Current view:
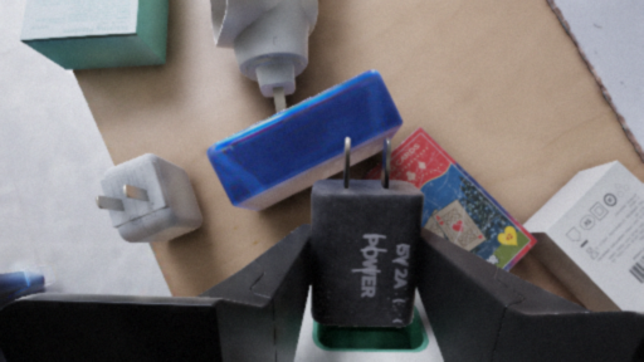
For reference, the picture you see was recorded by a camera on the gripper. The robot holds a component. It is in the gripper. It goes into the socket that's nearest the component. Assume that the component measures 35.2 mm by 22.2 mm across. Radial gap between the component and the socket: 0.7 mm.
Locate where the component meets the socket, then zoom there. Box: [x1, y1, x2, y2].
[210, 12, 560, 362]
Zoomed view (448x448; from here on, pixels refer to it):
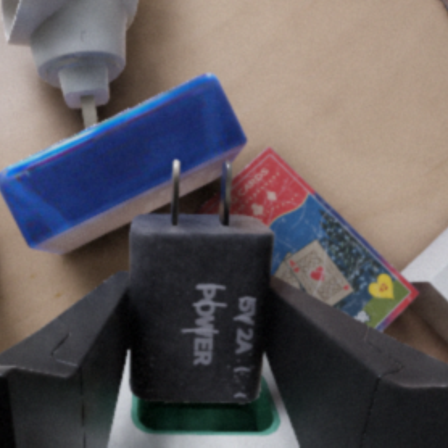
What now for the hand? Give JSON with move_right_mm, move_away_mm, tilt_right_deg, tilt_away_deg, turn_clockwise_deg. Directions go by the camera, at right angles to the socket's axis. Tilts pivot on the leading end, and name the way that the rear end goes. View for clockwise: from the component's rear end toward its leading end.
{"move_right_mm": 3.1, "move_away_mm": -0.9, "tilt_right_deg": 0, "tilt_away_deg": -5, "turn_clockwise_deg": 1}
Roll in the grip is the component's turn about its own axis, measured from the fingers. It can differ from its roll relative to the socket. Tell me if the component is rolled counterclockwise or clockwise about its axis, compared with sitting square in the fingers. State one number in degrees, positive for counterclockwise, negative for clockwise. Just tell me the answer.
1
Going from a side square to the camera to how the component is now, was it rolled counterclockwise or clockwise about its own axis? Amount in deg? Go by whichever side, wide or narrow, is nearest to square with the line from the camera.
8° counterclockwise
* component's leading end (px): (191, 378)
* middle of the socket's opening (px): (201, 396)
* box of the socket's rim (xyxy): [136, 367, 273, 432]
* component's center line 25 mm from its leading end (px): (195, 296)
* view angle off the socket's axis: 47°
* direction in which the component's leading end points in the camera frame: [-0.01, 0.97, 0.22]
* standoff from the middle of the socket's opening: 5.3 mm
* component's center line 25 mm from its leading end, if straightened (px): (194, 300)
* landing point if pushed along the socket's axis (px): (191, 392)
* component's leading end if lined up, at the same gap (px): (202, 381)
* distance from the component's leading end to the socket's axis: 3.2 mm
